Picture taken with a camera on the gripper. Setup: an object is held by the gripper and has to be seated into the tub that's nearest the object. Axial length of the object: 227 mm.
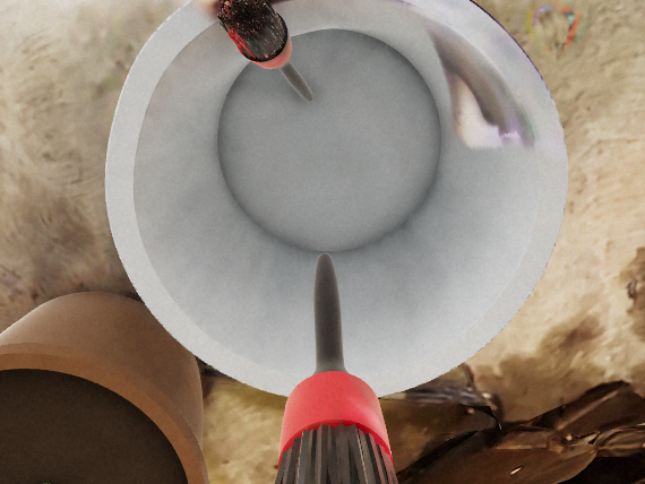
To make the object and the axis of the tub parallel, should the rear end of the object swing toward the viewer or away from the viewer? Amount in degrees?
toward, 2 degrees

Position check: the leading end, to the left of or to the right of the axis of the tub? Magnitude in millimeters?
left, 9 mm

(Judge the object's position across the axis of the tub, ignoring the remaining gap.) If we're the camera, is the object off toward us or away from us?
away from us

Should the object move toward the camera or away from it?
toward
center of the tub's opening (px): (337, 195)
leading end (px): (324, 256)
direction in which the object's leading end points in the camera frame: [-0.02, -0.36, 0.93]

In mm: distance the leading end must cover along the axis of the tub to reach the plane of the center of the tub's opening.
Hard to tell when looking along the axis: roughly 0 to 39 mm. A side view would help.
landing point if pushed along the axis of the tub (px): (323, 236)
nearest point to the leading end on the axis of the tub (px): (340, 212)
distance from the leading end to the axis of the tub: 23 mm
